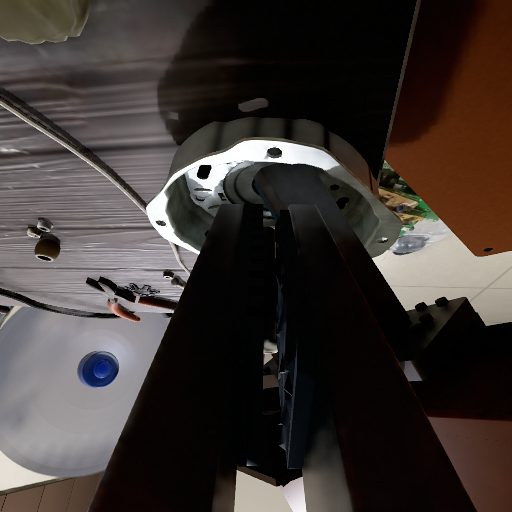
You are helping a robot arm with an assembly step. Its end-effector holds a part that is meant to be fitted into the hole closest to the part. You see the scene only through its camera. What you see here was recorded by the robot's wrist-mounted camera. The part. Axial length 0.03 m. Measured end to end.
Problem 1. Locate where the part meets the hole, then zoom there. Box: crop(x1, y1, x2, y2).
crop(110, 90, 420, 400)
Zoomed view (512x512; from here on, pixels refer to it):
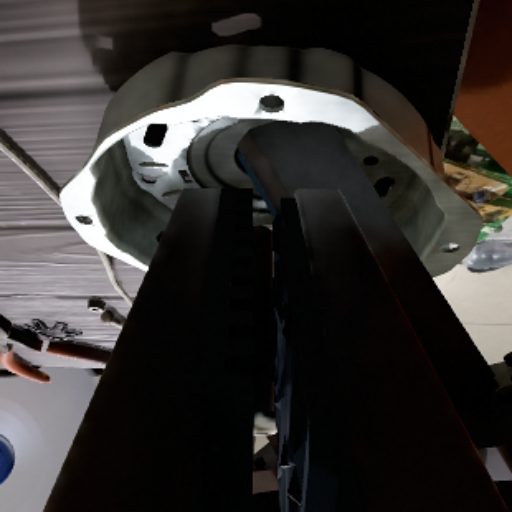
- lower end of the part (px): [258, 229]
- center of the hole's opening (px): [271, 104]
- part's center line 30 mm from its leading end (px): [258, 432]
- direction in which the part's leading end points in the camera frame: [0.01, -0.94, 0.35]
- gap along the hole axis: 26.5 mm
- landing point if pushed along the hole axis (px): [271, 96]
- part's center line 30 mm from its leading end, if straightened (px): [240, 429]
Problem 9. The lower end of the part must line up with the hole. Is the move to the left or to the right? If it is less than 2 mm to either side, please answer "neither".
neither
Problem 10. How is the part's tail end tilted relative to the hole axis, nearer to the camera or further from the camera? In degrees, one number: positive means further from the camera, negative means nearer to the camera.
4.6
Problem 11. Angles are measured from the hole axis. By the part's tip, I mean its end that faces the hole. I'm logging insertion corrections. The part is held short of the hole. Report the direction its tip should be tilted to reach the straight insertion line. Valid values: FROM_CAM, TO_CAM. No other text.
FROM_CAM
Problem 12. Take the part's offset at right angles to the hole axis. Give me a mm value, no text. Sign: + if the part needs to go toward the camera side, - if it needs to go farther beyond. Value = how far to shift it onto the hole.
-1.9
